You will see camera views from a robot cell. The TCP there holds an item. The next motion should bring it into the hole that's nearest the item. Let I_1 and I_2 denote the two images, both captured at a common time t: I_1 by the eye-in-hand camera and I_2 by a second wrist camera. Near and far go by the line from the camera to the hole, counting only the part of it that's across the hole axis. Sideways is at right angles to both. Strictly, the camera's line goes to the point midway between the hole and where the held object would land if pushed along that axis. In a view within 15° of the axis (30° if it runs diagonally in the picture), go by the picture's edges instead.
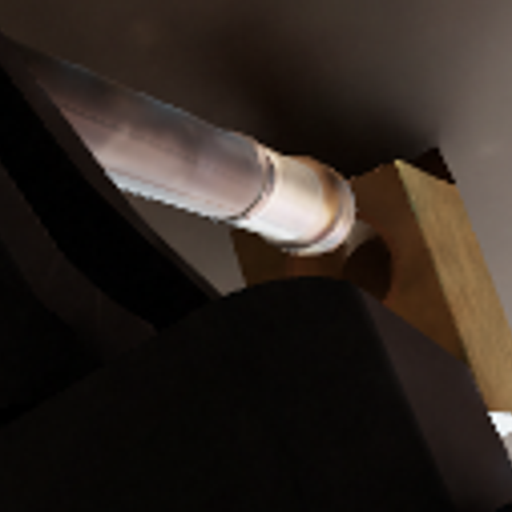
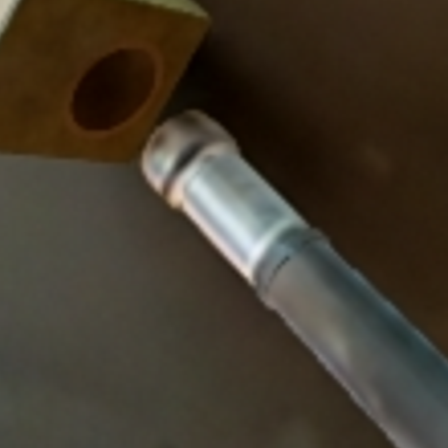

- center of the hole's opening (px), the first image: [342, 270]
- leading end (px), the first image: [315, 211]
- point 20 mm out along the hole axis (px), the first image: [289, 254]
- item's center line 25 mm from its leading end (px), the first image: [244, 184]
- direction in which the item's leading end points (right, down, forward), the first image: [0.50, 0.26, 0.83]
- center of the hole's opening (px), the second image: [115, 90]
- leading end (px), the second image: [172, 141]
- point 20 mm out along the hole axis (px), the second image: [185, 163]
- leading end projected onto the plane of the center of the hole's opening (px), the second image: [139, 107]
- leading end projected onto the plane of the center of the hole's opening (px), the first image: [341, 220]
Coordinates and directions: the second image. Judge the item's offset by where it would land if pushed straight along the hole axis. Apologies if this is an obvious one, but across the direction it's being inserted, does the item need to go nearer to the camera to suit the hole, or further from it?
nearer
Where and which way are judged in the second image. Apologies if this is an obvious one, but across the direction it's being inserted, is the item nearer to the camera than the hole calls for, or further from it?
further
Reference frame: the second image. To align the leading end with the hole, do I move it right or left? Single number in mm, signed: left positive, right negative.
+1
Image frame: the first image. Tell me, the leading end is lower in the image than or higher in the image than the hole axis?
higher
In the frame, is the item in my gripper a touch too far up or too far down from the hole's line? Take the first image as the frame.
up
